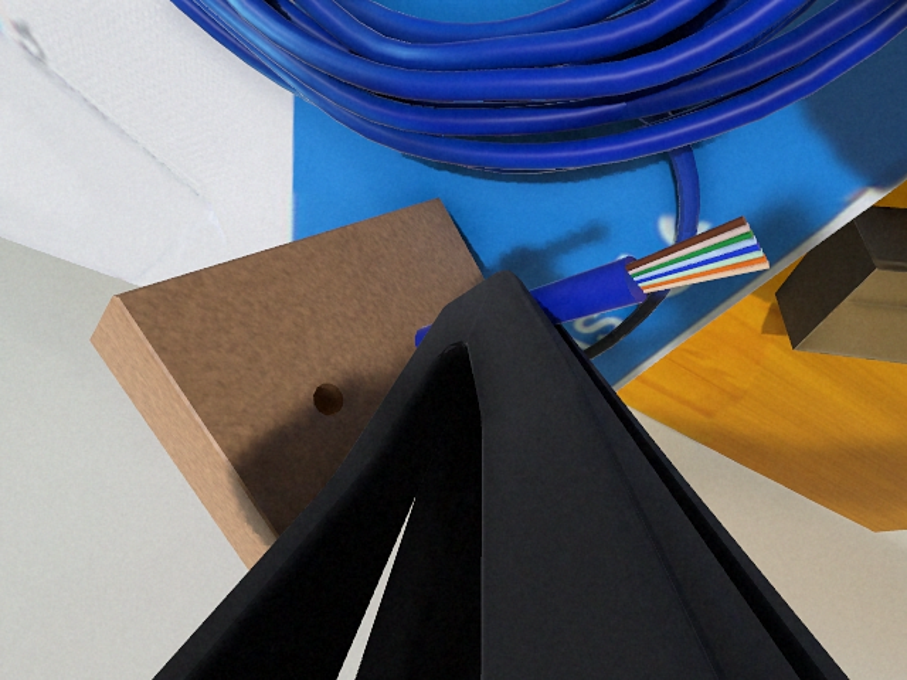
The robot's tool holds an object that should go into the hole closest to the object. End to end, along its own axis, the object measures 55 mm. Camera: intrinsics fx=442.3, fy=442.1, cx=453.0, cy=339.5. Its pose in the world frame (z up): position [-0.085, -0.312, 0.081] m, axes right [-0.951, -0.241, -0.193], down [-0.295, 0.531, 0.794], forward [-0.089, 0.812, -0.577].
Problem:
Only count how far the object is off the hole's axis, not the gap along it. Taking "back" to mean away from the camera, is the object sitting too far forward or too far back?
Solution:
too far back
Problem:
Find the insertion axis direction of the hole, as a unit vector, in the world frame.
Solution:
[0.51, 0.86, 0.00]
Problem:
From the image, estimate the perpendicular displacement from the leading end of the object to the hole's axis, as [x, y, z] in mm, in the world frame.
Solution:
[0.0, 0.0, 4.1]
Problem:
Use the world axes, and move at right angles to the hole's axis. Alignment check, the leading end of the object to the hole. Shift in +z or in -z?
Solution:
+z
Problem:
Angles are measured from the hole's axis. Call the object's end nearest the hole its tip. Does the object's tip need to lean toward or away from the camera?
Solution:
It needs to lean toward the camera.
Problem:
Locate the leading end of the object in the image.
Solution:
(427, 341)
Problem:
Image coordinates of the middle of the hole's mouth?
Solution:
(328, 399)
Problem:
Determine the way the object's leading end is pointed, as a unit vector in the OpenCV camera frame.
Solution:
[-0.66, 0.19, 0.72]
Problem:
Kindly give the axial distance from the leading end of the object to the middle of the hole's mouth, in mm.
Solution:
34.5
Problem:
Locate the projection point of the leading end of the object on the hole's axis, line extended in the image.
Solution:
(422, 359)
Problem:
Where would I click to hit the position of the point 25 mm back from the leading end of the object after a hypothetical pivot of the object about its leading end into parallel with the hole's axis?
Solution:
(531, 293)
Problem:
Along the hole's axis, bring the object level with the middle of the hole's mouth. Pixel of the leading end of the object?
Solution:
(334, 384)
